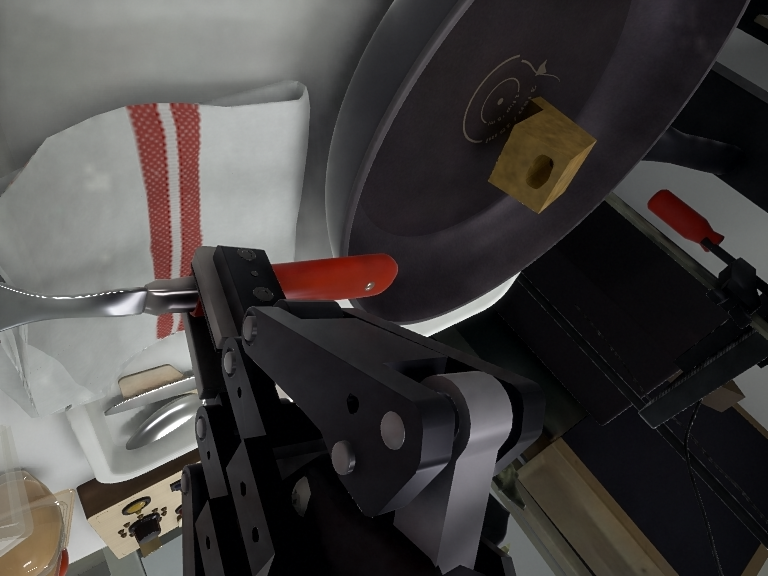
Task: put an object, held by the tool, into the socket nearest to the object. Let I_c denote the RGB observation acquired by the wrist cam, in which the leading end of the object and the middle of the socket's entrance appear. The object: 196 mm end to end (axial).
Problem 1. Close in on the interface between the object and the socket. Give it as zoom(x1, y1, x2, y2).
zoom(100, 0, 560, 460)
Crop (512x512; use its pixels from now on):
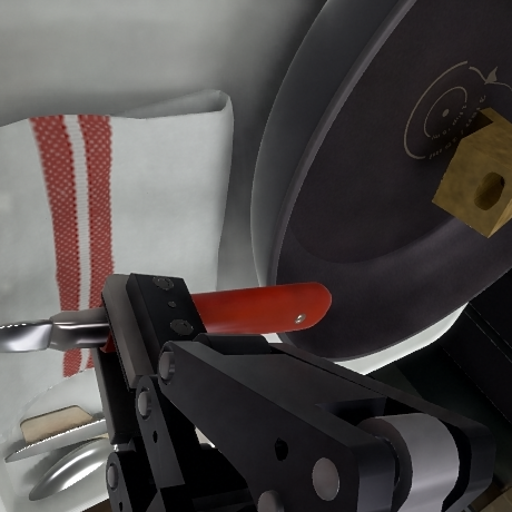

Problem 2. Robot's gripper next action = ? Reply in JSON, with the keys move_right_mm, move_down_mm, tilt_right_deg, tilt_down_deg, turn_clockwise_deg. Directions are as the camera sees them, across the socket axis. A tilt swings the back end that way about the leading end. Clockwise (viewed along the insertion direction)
{"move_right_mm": 1.3, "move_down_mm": 1.8, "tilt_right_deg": 8, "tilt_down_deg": 19, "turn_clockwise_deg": 0}
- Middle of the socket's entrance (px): (489, 191)
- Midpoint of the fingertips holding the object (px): (131, 307)
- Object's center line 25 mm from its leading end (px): (276, 309)
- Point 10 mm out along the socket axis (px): (481, 197)
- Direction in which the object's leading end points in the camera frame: [0.69, -0.10, 0.72]
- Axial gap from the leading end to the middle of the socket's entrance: 152 mm
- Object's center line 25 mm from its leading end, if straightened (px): (282, 334)
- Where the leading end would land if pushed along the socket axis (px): (487, 188)
